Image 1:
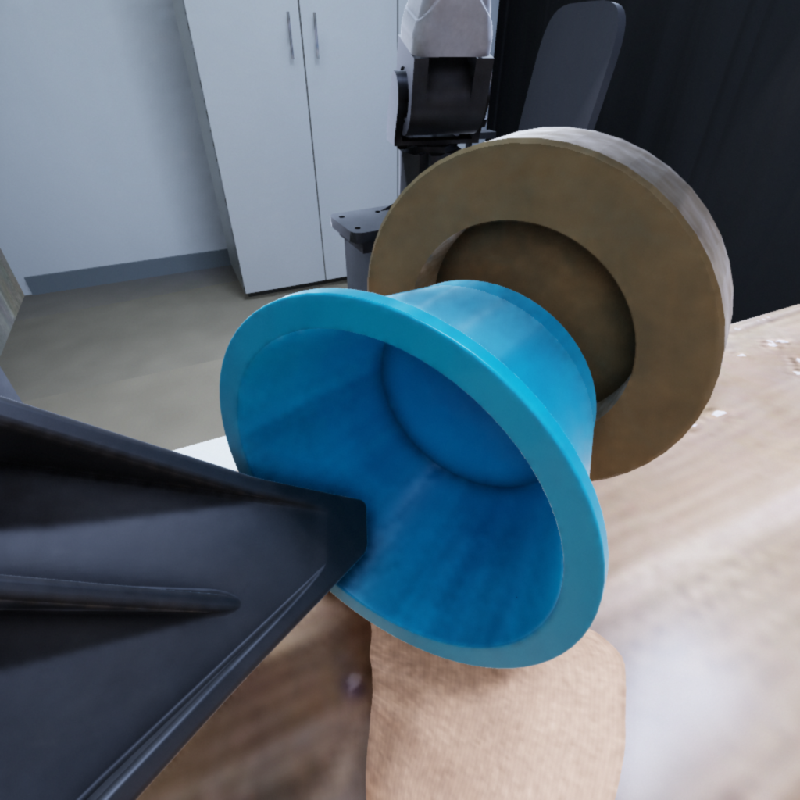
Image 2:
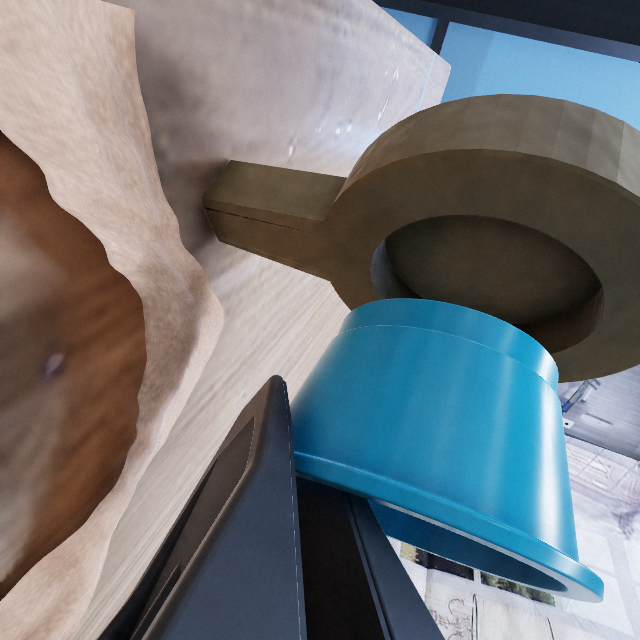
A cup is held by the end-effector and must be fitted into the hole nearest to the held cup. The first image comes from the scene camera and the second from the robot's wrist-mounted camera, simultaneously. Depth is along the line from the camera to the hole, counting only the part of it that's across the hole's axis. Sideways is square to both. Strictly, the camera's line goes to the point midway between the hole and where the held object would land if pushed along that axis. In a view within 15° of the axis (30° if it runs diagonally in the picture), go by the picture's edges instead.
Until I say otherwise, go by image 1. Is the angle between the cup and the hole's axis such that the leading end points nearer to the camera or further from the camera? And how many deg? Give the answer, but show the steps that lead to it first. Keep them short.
If it were straight, the cup would be seen about 42° from end-on
It's seen about 38° from end-on
Its back end leans 42 - 38 = 4° nearer to the camera, so its leading end points further from the camera
=> Further, 4°
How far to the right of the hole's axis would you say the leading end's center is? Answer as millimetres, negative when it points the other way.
2.9
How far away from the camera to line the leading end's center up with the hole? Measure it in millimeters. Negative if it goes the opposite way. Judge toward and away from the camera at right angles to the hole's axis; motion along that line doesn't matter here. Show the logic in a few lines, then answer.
Image 1: leading end at (475, 393), hole at (508, 340)
Image 2: leading end at (439, 359), hole at (473, 298)
Let g be the gap along the axis, d the offset away from image 1's camera, and s the offset to the right in image 1
s ≈ 2.9 mm
In image 1 it looks 14.0 mm out along the axis: 0.57 g + 0.82 d - 0.02 s = 14.0
In image 2 it looks 17.4 mm out along the axis: 0.81 g - 0.36 d + 0.47 s = 17.4
Solving: g = 20.9 mm, d = 2.6 mm
=> -2.6
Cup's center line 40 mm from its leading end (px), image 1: (380, 497)
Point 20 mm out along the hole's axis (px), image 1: (473, 376)
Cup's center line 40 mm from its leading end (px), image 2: (398, 516)
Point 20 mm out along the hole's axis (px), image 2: (455, 358)
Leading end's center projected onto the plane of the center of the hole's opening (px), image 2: (459, 296)
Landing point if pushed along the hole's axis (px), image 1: (511, 354)
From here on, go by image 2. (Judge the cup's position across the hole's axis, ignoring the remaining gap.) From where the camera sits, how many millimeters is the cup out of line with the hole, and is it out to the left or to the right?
3.8 mm, to the left
